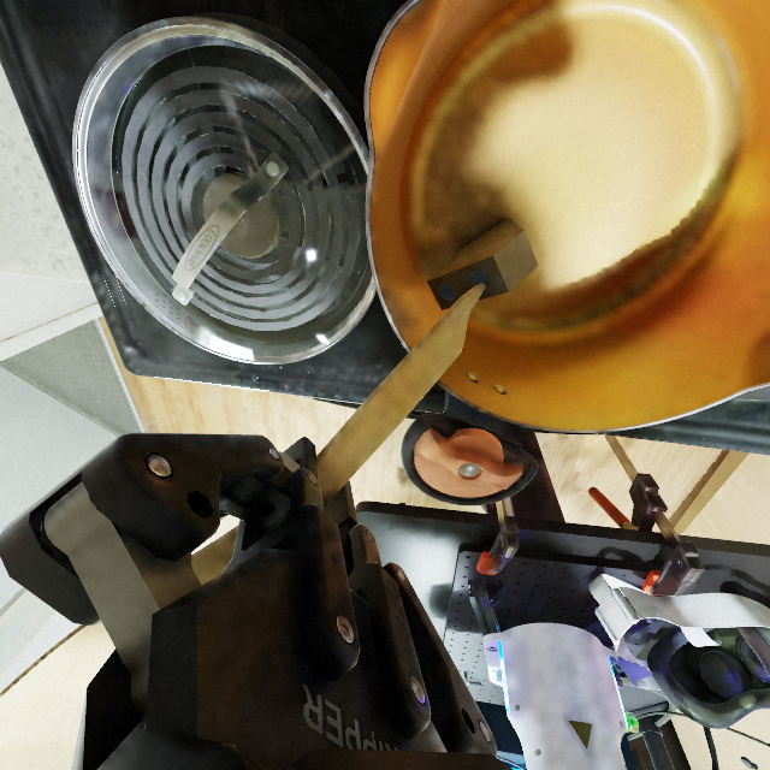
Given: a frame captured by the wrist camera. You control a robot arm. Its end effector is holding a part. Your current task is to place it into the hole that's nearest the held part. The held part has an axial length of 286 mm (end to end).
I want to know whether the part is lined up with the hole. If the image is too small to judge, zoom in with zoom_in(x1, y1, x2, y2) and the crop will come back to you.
zoom_in(410, 220, 540, 350)
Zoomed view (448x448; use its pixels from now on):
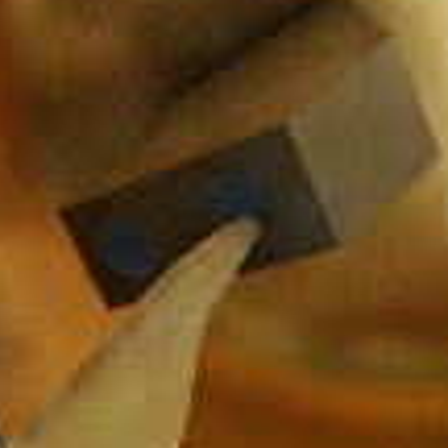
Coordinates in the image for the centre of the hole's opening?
[239, 211]
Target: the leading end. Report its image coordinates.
[248, 224]
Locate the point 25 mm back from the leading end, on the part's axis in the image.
[169, 310]
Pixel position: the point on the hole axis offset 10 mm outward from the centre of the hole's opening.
[208, 237]
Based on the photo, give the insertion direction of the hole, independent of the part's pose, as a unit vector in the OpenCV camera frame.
[0.67, -0.59, 0.44]
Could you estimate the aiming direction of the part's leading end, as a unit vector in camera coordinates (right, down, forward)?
[0.63, -0.68, 0.38]
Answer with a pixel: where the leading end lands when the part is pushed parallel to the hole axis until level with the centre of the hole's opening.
[264, 210]
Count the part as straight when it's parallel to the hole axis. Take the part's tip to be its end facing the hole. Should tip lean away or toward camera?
away
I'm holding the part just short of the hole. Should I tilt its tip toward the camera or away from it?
Away from the camera.
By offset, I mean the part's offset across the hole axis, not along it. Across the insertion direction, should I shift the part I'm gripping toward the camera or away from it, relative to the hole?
I should shift it away from the camera.
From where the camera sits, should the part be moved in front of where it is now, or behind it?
behind
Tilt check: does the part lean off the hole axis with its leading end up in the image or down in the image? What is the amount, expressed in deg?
5.6° up
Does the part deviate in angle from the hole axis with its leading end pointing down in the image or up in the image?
up
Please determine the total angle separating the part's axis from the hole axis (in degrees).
6.5
